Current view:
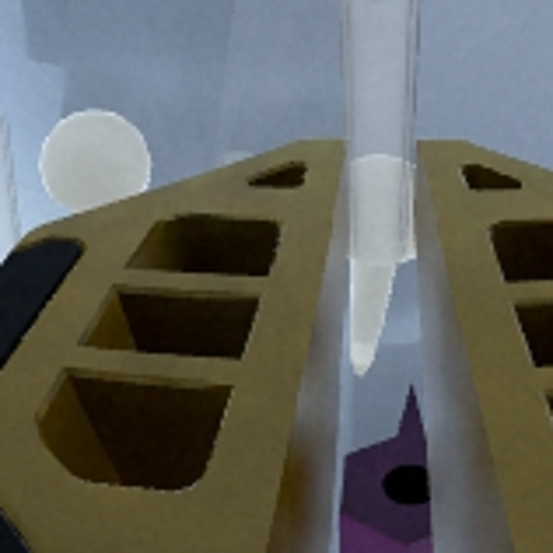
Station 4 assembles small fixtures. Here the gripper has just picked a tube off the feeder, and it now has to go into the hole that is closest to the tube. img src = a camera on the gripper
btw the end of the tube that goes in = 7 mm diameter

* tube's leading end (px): (377, 246)
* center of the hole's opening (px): (410, 484)
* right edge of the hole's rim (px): (438, 485)
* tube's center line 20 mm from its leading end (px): (378, 137)
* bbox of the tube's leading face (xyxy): [349, 222, 406, 269]
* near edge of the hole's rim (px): (409, 505)
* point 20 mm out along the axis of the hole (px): (416, 394)
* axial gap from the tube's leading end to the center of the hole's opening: 43.8 mm
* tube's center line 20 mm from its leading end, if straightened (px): (380, 96)
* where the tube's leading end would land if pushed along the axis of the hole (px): (372, 475)
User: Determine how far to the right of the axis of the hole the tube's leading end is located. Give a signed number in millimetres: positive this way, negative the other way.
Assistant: -5.5
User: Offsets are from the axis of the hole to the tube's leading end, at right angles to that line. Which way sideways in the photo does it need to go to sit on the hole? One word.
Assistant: right
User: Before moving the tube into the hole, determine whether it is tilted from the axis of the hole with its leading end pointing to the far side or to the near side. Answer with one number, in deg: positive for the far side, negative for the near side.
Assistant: 20
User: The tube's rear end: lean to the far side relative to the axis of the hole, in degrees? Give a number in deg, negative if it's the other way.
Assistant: -20
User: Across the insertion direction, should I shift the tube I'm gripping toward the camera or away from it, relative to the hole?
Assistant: I should shift it toward the camera.
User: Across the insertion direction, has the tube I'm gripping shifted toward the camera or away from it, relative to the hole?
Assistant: It has shifted away from the camera.
